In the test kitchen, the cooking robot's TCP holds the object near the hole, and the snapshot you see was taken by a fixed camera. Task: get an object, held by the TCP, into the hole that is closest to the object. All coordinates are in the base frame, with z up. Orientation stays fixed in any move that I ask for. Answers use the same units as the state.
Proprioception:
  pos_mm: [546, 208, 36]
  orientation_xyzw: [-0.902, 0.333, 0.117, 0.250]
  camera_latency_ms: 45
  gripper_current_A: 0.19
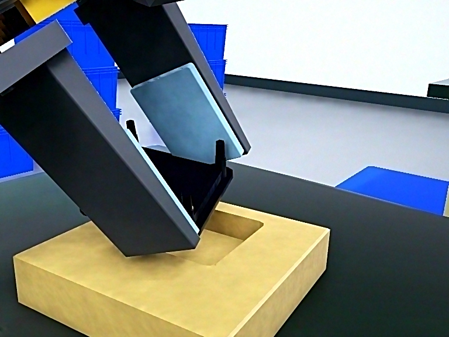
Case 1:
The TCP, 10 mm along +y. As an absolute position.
[546, 218, 36]

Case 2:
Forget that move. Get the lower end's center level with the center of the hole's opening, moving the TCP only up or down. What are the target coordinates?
[546, 208, 19]

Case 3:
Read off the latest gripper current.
0.19 A
